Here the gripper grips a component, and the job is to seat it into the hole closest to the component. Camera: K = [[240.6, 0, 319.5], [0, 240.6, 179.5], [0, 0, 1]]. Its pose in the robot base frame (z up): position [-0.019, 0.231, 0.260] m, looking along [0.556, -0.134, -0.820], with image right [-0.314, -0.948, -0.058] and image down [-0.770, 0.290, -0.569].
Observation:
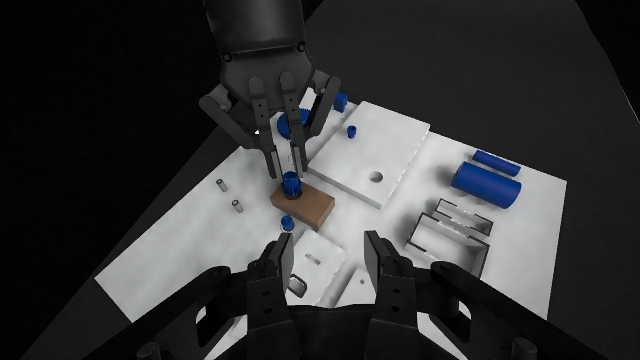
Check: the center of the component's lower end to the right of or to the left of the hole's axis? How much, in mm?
0.2 mm right
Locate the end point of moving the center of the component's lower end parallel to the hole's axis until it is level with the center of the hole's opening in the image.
(292, 191)
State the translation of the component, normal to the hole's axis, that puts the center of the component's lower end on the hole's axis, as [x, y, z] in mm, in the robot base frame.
[0.5, 0.2, 0.0]
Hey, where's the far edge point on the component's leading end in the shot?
(290, 182)
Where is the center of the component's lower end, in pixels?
(292, 189)
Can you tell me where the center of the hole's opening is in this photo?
(292, 191)
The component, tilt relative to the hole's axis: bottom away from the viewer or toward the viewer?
Toward
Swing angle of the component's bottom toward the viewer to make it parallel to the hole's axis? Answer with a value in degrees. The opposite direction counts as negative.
-12.9
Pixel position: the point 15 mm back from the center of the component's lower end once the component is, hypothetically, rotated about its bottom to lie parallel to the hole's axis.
(290, 181)
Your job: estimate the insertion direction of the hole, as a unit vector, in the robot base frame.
[0.00, 0.00, -1.00]
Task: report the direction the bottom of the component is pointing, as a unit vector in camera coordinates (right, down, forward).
[0.04, 0.75, 0.66]
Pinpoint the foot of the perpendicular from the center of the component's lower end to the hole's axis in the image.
(291, 188)
